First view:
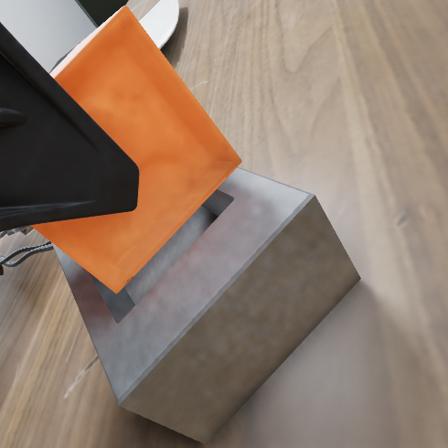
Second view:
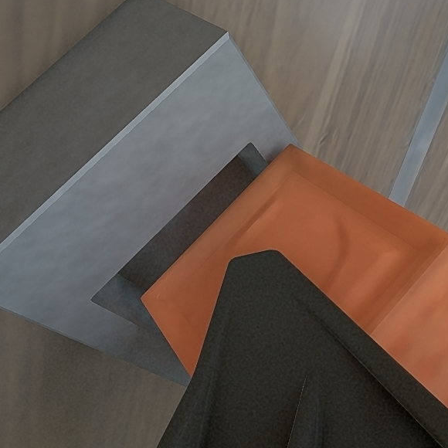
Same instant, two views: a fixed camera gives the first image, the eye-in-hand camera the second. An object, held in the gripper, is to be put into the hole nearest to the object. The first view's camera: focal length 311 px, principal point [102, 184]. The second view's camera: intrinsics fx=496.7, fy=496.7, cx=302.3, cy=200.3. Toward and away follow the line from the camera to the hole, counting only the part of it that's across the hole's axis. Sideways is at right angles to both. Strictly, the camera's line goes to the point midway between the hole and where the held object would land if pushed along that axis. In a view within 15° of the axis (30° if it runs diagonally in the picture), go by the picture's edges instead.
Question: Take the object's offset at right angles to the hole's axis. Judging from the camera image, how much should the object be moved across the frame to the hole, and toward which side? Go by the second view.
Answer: 8.0 mm toward the left

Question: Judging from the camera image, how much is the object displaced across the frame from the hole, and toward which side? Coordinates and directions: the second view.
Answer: 8.0 mm toward the right

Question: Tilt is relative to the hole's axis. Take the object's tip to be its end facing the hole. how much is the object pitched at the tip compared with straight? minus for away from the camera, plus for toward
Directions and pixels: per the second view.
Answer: -6°

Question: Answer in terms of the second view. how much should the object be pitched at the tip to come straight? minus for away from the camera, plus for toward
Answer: +6°

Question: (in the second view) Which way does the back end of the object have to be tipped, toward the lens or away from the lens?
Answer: Away from the lens
